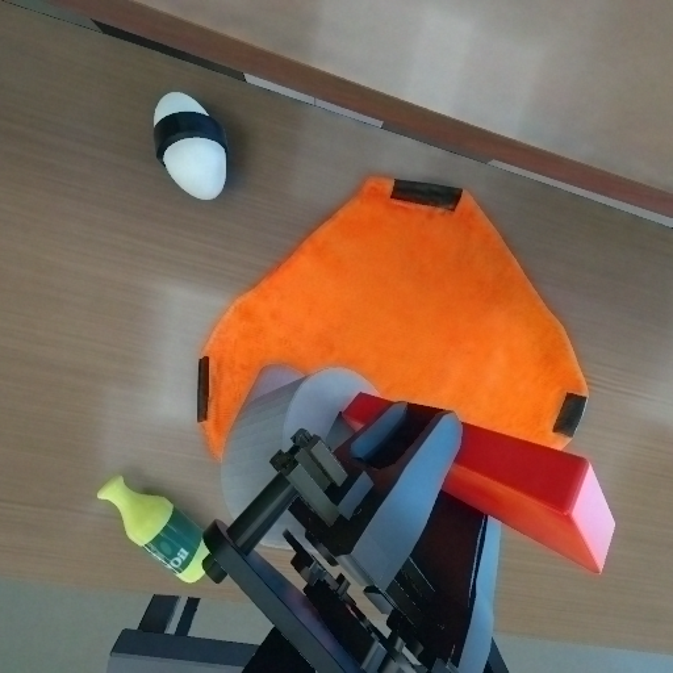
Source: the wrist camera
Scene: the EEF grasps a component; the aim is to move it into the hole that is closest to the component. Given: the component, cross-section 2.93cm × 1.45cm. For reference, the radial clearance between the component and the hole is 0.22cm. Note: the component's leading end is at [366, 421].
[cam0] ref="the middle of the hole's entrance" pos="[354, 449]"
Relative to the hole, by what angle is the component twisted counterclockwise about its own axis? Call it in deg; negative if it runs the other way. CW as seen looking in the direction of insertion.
4
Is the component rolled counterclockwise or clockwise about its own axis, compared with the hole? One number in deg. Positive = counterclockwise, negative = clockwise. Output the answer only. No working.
4
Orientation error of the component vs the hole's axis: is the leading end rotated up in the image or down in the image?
up
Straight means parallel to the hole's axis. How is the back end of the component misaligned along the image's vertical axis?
Tilted down
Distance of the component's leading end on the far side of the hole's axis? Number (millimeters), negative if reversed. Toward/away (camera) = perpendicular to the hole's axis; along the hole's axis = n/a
4.2
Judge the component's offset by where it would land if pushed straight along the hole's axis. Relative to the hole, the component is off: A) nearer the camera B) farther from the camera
B
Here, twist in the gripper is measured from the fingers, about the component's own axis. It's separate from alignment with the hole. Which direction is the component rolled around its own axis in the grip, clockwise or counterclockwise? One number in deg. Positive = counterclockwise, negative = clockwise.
5
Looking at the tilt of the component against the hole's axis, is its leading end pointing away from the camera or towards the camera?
away
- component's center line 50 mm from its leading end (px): [457, 461]
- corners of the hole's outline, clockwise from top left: [340, 409], [379, 456], [368, 490], [324, 441]
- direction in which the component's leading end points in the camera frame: [-0.53, -0.02, 0.85]
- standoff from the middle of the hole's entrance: 7.4 mm
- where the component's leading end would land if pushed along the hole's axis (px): [354, 424]
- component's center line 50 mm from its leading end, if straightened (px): [467, 396]
